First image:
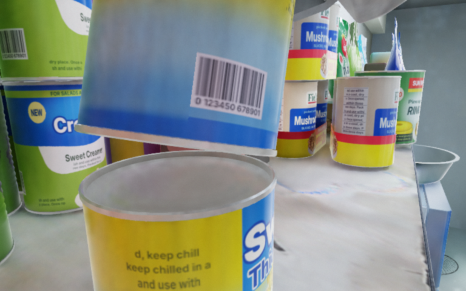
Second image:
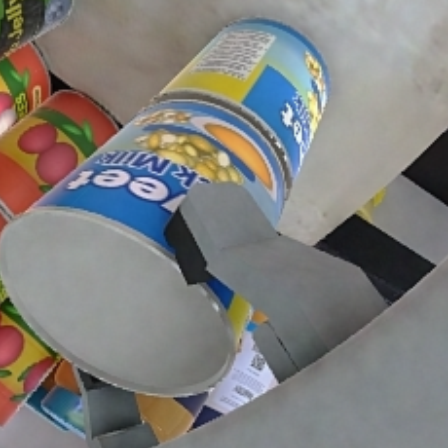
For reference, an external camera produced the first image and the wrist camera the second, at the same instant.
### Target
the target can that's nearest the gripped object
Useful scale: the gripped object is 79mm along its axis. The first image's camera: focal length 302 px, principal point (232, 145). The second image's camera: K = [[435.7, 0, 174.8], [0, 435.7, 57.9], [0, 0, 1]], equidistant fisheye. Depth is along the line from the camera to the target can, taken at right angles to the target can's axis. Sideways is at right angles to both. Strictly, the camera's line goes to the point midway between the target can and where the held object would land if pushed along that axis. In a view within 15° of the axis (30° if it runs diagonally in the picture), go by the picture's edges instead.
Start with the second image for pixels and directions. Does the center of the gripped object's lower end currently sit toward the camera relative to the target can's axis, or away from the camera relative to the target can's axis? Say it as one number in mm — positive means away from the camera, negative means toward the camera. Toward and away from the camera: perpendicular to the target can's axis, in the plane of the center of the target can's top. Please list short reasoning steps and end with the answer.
The second image: leading end at (195, 183), target can at (207, 165)
The first image: leading end at (181, 143), target can at (182, 172)
Let g be the gap along the axis, d the offset away from the second image's camera, and s the offset to the right in the second image
s ≈ 0.1 mm
In the second image it looks 8.9 mm out along the axis: 0.76 g + 0.65 d = 8.9
In the first image it looks 11.3 mm out along the axis: 0.95 g - 0.24 d - 0.19 s = 11.3
Solving: g = 11.9 mm, d = -0.2 mm
Final answer: -0.2
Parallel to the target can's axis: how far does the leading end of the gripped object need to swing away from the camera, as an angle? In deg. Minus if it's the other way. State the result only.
-15
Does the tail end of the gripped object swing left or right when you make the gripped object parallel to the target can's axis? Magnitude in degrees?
1° left
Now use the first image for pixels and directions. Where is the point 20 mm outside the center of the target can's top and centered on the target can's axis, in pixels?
(179, 123)
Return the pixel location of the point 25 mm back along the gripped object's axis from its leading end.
(189, 80)
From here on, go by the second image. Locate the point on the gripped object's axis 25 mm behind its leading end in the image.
(173, 217)
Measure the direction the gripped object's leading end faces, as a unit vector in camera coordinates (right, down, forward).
[0.36, -0.26, 0.89]
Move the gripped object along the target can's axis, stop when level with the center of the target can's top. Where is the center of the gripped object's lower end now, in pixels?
(207, 165)
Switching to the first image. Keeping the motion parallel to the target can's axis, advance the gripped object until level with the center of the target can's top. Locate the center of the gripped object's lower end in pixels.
(182, 172)
